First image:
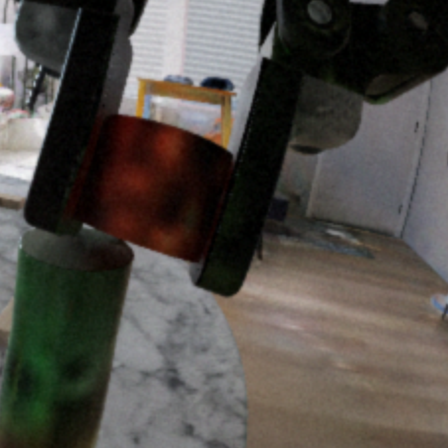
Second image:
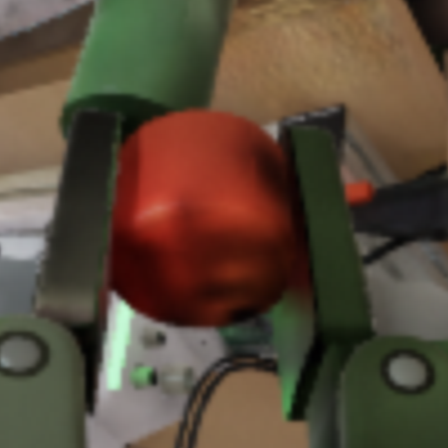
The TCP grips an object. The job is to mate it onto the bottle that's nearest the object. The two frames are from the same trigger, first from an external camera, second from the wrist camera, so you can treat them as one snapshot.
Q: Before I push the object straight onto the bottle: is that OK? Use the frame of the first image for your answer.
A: Not yet. Swing the object's rear end 10° to the left and 15° nearer to the camera, pivoting on its leading end. Move the object 11 mm to the left and 2 mm further from the camera. Then guide it straight on.
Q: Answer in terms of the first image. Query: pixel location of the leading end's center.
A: (139, 239)
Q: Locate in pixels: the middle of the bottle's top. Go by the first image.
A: (76, 245)
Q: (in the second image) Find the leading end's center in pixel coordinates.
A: (201, 177)
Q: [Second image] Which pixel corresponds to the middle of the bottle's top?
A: (130, 139)
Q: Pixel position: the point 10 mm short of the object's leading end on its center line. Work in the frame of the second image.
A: (202, 228)
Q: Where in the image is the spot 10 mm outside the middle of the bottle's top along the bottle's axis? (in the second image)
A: (115, 197)
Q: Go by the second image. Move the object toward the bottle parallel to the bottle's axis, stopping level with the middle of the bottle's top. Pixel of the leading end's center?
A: (205, 155)
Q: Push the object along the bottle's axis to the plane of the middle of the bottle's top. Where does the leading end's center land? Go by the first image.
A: (135, 259)
